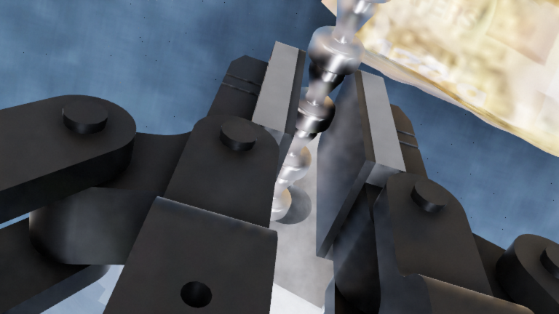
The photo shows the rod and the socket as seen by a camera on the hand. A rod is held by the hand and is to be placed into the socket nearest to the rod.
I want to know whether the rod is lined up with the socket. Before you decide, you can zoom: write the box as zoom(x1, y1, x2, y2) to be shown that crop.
zoom(140, 40, 350, 250)
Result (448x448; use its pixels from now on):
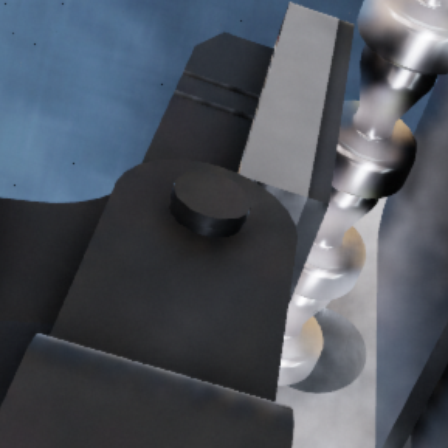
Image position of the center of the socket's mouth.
(312, 347)
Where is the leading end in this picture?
(271, 352)
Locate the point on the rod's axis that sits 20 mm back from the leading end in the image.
(321, 241)
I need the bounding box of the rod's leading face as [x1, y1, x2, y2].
[229, 319, 313, 388]
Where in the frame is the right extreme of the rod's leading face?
(313, 366)
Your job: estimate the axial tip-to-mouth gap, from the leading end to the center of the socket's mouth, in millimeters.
3 mm
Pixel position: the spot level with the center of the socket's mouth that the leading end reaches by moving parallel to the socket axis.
(269, 365)
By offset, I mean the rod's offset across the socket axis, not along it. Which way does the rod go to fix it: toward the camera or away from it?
Away from the camera, 4 mm.
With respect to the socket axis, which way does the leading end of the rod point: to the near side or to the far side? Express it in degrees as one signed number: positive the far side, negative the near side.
-4
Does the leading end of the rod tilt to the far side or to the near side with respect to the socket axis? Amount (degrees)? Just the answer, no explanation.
near side, 4°
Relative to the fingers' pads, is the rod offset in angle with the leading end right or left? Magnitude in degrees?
0°
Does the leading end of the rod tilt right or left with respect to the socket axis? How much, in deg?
left, 8°
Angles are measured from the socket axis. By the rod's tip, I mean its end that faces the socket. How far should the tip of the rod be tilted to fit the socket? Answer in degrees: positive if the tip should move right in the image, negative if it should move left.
+8°
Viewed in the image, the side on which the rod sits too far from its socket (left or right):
Left
